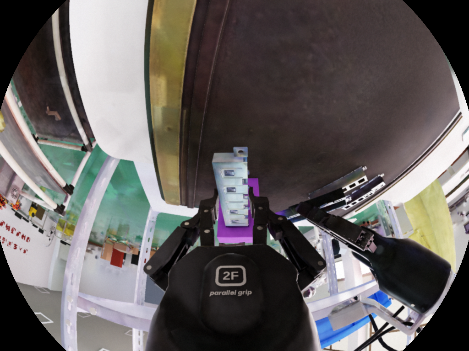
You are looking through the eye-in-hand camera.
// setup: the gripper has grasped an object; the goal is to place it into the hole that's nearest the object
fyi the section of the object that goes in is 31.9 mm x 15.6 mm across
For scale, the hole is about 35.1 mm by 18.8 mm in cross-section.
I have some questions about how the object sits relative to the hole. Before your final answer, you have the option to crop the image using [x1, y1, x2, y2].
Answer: [200, 150, 310, 260]
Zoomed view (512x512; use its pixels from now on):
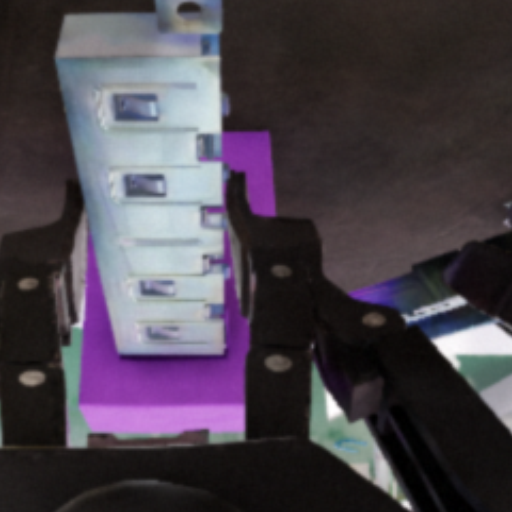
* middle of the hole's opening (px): [171, 332]
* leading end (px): [172, 336]
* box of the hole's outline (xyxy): [114, 303, 229, 360]
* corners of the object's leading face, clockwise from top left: [121, 315], [224, 315], [225, 357], [117, 356]
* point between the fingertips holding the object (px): [158, 199]
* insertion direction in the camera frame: [0.05, 0.60, 0.80]
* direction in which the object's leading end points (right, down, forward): [0.05, 0.74, 0.68]
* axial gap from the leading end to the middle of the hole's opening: 6 mm
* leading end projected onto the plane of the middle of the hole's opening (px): [172, 342]
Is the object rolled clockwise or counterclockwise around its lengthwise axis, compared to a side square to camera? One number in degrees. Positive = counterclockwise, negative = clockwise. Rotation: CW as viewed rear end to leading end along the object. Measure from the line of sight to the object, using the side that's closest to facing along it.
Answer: -5
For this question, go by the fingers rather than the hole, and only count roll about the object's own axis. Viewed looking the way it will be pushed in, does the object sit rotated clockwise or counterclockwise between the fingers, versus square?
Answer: clockwise
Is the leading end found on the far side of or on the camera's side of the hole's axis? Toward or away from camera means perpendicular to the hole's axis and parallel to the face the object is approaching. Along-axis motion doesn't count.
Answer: camera's side
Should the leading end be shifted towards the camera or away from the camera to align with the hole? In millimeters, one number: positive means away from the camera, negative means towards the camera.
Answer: +4
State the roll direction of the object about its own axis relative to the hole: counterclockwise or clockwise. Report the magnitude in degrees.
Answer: clockwise, 1°
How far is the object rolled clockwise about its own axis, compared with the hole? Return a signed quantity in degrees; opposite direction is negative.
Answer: +1
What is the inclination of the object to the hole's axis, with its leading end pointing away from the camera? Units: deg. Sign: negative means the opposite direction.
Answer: -11
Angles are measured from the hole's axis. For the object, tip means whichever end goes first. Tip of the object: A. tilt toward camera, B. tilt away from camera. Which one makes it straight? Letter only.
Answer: B
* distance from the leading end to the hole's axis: 4 mm
